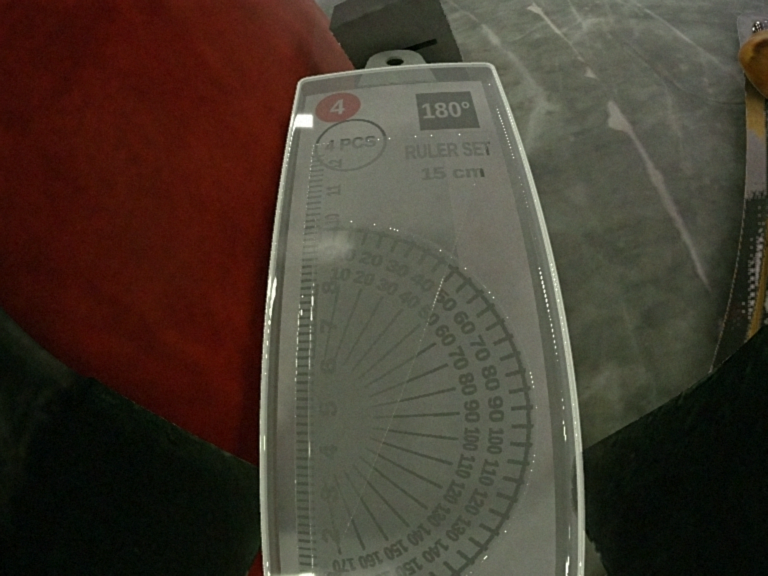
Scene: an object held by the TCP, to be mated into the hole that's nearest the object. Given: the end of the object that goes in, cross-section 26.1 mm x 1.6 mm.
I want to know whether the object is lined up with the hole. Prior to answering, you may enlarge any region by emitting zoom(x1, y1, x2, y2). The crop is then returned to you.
zoom(310, 20, 550, 260)
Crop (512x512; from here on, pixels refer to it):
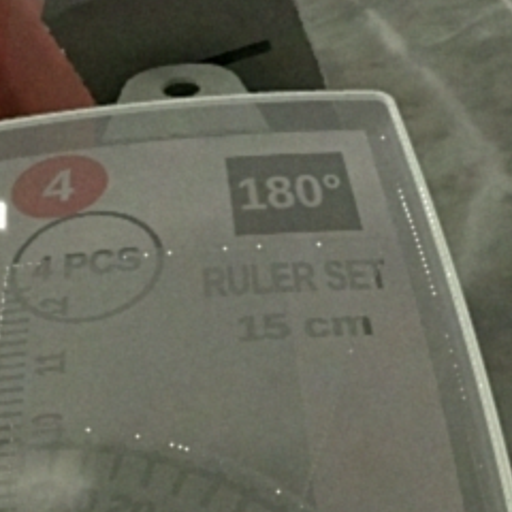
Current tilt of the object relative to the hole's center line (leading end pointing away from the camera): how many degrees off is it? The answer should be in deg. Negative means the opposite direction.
-2
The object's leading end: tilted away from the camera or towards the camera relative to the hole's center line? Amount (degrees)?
towards, 2°
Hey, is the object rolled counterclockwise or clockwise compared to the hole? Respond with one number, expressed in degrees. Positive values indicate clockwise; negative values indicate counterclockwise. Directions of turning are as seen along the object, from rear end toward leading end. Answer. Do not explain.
18
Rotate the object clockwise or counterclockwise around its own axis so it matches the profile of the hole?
counterclockwise
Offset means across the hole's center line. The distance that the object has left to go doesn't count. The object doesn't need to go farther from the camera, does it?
Yes, it does.
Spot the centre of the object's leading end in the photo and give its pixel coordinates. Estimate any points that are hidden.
(180, 67)
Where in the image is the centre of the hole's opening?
(202, 66)
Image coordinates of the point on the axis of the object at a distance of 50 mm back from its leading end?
(193, 247)
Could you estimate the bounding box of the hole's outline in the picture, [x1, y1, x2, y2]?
[134, 38, 273, 95]
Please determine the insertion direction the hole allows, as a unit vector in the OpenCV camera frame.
[-0.01, -0.91, 0.41]
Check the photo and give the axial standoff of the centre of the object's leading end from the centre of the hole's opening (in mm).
3 mm
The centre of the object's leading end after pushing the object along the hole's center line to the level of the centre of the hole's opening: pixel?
(179, 58)
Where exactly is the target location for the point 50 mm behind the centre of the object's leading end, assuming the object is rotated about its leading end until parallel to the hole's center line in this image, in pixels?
(190, 239)
